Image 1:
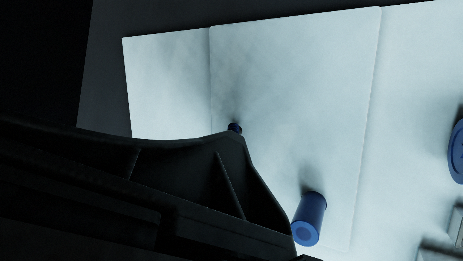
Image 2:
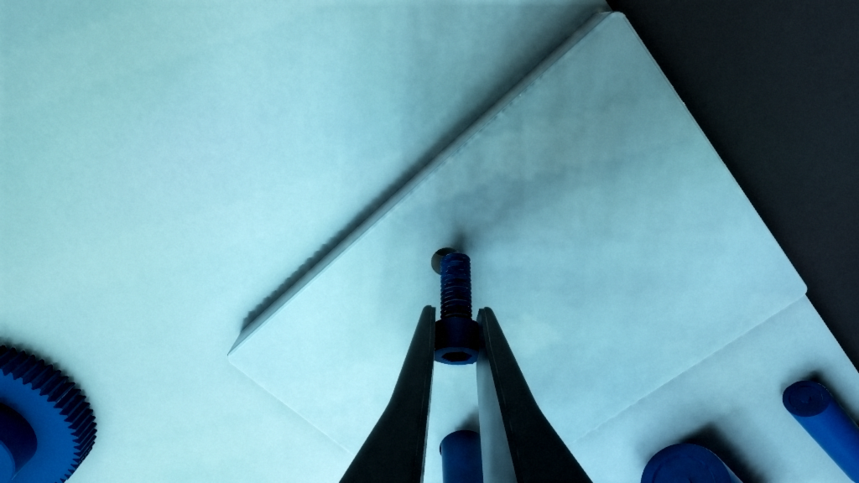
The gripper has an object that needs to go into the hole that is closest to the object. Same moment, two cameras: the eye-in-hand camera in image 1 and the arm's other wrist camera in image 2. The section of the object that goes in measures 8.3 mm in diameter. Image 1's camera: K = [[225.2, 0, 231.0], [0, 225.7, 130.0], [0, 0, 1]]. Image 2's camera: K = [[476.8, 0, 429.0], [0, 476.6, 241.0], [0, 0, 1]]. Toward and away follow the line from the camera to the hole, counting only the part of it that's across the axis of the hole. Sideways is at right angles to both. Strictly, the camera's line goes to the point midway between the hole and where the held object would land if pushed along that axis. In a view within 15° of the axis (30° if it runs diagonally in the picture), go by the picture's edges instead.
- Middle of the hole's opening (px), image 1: (236, 130)
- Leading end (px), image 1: (233, 127)
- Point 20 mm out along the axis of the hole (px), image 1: (223, 136)
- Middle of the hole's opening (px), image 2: (446, 262)
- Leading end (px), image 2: (455, 259)
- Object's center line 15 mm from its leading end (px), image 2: (455, 308)
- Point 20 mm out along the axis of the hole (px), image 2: (450, 296)
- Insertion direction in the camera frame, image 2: [-0.01, -0.39, 0.92]
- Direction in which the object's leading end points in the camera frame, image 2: [0.03, -0.83, 0.55]
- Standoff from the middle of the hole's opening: 4 mm
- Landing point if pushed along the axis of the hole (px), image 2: (454, 253)
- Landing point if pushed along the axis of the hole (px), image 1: (235, 126)

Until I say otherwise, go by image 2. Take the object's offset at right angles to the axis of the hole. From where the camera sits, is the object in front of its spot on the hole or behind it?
in front

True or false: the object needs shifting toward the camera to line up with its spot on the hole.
False

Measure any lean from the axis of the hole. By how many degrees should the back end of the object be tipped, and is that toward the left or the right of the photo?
7°, toward the right.

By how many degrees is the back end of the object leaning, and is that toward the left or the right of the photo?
7°, toward the left.

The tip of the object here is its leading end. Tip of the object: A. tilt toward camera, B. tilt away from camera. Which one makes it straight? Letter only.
B

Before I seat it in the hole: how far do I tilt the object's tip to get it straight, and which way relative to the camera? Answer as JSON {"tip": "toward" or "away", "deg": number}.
{"tip": "away", "deg": 33}

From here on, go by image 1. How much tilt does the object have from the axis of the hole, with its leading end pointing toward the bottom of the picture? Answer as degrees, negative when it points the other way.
-32

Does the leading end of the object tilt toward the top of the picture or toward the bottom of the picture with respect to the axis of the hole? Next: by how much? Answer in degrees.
Up, 32°
